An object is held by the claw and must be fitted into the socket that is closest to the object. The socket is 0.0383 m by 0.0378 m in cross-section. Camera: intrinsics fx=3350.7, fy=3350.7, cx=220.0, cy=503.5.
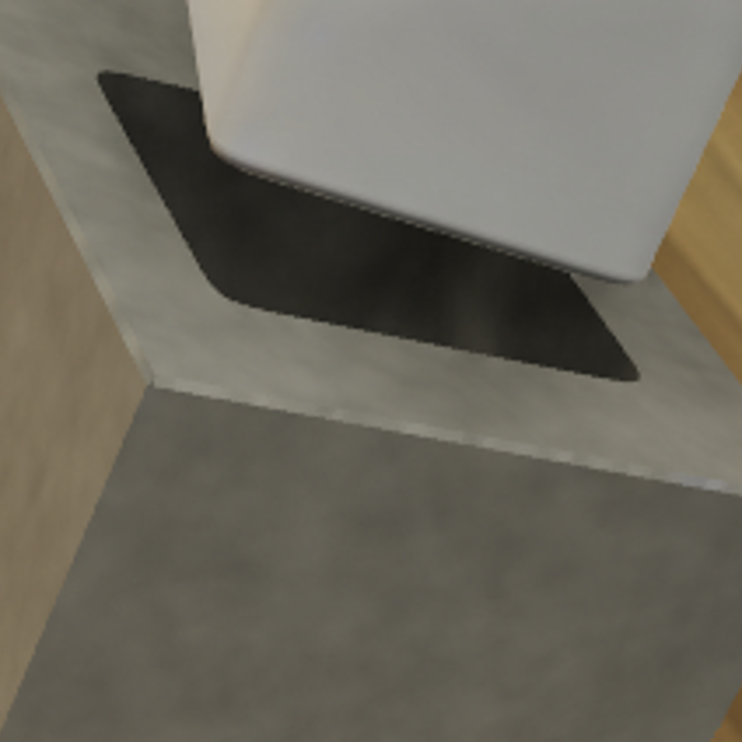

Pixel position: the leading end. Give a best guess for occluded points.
(401, 143)
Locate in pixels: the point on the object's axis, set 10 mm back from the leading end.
(448, 30)
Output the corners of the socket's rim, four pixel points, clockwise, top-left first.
(87, 64), (484, 156), (652, 388), (218, 301)
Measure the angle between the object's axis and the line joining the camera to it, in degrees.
70°
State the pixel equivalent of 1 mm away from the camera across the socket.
4.6
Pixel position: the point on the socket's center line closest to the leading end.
(399, 141)
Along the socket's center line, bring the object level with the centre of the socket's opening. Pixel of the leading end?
(364, 224)
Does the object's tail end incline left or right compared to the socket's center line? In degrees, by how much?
left, 1°
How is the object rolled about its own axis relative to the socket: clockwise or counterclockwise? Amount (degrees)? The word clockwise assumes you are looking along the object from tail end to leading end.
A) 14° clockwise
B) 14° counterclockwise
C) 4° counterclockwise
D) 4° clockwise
A
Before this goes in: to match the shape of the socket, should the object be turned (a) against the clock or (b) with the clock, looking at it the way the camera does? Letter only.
a
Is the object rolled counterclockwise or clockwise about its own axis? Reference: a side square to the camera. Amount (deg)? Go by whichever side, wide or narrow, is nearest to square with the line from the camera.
counterclockwise, 15°
